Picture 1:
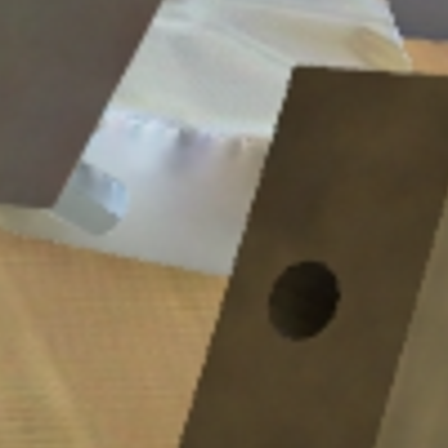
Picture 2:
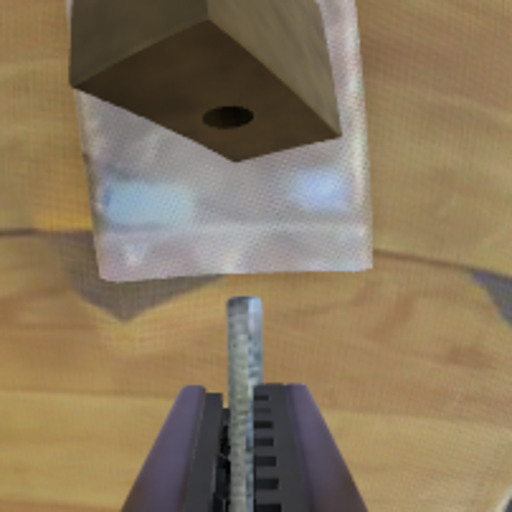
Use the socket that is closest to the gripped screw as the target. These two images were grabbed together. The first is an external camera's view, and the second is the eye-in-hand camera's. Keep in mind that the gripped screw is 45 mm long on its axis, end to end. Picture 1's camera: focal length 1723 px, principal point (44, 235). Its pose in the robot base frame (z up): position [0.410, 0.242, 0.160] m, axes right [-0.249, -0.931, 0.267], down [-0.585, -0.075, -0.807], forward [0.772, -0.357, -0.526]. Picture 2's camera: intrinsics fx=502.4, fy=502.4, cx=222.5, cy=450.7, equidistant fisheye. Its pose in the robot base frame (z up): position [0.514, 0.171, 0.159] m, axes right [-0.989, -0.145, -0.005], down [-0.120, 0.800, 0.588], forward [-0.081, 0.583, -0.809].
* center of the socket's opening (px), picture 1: (303, 300)
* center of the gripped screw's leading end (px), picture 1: (107, 208)
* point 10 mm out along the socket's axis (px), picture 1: (235, 267)
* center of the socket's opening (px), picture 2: (228, 117)
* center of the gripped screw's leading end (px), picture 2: (244, 297)
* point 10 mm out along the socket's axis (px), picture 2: (233, 180)
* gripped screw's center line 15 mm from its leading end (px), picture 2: (245, 411)
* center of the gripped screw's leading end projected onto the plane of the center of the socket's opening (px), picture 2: (229, 118)
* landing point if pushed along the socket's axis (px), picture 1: (302, 302)

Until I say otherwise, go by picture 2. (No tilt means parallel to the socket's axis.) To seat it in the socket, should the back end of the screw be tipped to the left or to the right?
right

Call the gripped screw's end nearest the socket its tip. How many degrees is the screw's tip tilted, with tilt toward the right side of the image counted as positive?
3°

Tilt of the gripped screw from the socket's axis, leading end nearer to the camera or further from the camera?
further

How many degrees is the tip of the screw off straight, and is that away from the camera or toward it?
2°, away from the camera
